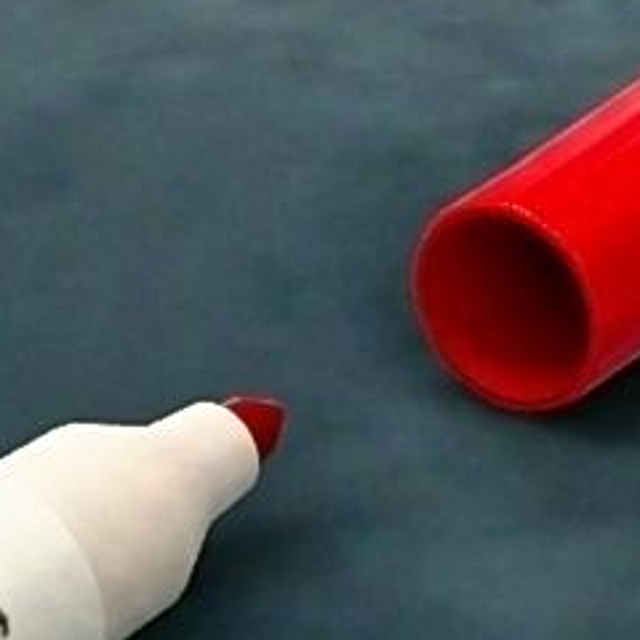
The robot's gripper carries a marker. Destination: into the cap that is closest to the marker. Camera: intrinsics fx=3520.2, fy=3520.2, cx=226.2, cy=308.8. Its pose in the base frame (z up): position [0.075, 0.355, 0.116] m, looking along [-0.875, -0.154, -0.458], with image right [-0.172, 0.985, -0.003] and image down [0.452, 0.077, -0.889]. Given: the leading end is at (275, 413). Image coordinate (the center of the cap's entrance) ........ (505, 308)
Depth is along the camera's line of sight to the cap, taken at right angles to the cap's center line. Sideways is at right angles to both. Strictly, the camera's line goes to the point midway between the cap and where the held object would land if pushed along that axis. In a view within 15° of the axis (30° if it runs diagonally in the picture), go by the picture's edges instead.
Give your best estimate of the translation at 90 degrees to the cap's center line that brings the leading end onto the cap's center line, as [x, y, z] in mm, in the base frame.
[2.5, 4.7, 1.6]

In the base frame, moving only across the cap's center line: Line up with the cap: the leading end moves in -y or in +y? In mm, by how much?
+y, 4.7 mm

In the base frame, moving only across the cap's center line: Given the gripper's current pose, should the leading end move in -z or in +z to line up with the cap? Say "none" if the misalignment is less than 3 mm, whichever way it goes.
none

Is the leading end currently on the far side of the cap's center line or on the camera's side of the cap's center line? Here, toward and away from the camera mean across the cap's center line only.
Far side

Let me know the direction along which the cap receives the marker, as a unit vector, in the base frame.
[-0.89, 0.46, 0.00]

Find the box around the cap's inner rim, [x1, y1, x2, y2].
[423, 214, 589, 400]

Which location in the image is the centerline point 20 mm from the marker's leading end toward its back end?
(76, 541)

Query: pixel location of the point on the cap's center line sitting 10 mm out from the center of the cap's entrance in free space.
(419, 364)

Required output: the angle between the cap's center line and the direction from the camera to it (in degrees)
41°

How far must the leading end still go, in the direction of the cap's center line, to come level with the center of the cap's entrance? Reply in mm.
18.5 mm

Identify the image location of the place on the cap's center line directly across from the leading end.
(342, 415)

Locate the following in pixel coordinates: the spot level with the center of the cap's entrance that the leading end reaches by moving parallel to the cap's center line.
(438, 307)

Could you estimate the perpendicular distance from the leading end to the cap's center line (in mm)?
5.5 mm
